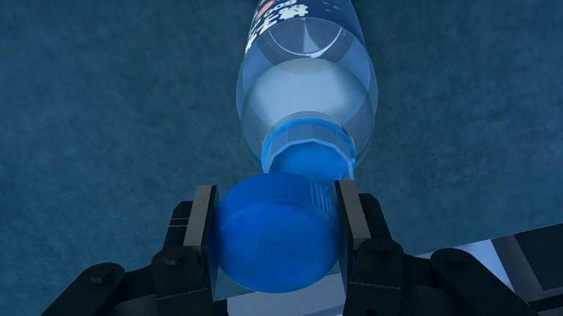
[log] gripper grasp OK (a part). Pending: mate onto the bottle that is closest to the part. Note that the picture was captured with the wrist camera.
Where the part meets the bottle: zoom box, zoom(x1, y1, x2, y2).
zoom(90, 30, 350, 290)
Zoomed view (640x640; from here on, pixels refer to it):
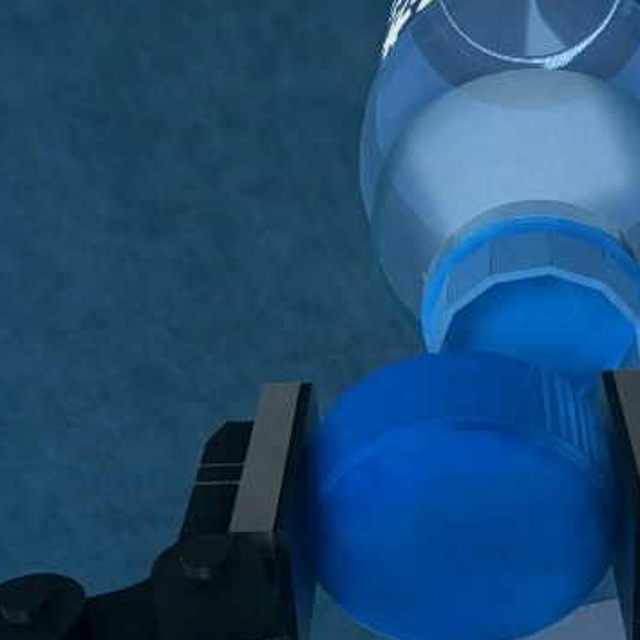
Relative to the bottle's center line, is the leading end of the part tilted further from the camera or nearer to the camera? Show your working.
If it were straight, the part would be seen about 37° from end-on
It's seen about 42° from end-on
Its back end leans 42 - 37 = 5° further from the camera, so its leading end points nearer to the camera
Answer: nearer
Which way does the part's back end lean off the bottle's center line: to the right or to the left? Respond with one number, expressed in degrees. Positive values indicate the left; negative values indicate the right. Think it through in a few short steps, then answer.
Leading end at [459, 468]
10 mm back along its center line: [462, 520]
If it were straight, that would be at [457, 515]
The difference has a component of 4.4 px to the right
At about 7.83 px/mm, that's 4.4 / 7.83 = 0.6 mm
Its back end leans asin(0.6 / 10) = 3° that way, so its leading end points to the left
Answer: -3
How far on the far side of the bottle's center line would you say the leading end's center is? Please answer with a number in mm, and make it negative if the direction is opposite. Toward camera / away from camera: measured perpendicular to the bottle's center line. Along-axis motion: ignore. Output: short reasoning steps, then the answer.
Leading end at [459, 468], bottle at [539, 363]
Gap along the axis ≈ 32.5 mm
Pushed straight on, it lands at [465, 341]
Its miss has a component of 22.6 px nearer to the camera
Scale that way ≈ 5.49 px/mm
Offset = 22.6 / 5.49 = 4.1 mm
Answer: -4.1
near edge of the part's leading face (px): [457, 348]
